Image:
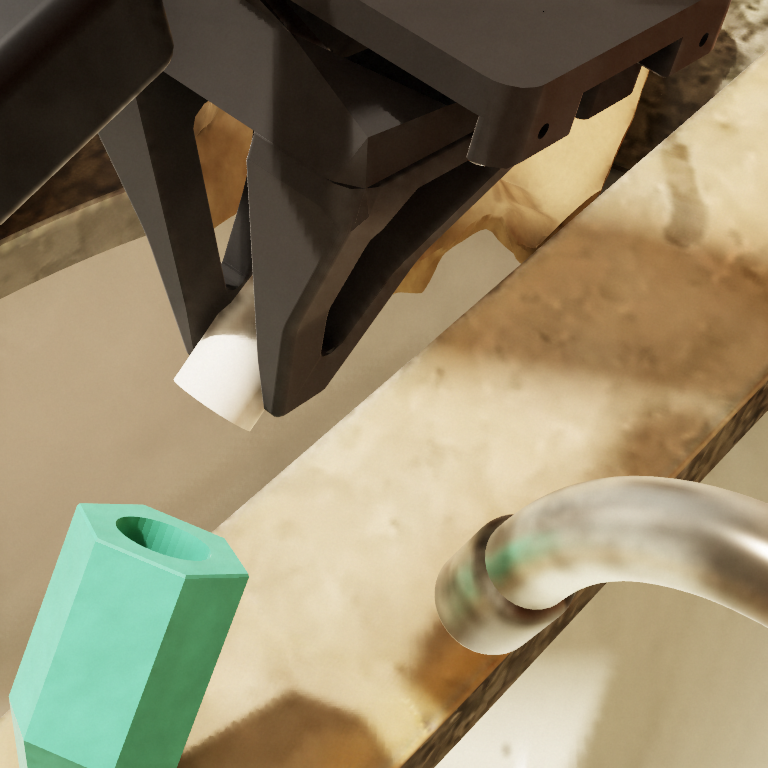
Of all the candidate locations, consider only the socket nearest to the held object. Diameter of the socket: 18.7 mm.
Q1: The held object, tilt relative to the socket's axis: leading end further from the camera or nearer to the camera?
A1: Nearer
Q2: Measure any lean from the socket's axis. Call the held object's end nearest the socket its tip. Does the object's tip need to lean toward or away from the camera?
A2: It needs to lean away from the camera.
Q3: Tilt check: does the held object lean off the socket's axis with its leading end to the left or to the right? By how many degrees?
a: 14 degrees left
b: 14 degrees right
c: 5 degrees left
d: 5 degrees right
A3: a
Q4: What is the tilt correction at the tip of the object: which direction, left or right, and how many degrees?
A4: Right, 14°
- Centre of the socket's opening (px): (163, 538)
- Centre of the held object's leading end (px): (212, 405)
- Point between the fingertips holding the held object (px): (254, 373)
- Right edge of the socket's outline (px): (211, 555)
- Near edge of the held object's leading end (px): (211, 410)
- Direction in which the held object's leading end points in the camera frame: [-0.56, 0.83, 0.03]
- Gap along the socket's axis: 27 mm
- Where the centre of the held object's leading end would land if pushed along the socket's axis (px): (163, 538)
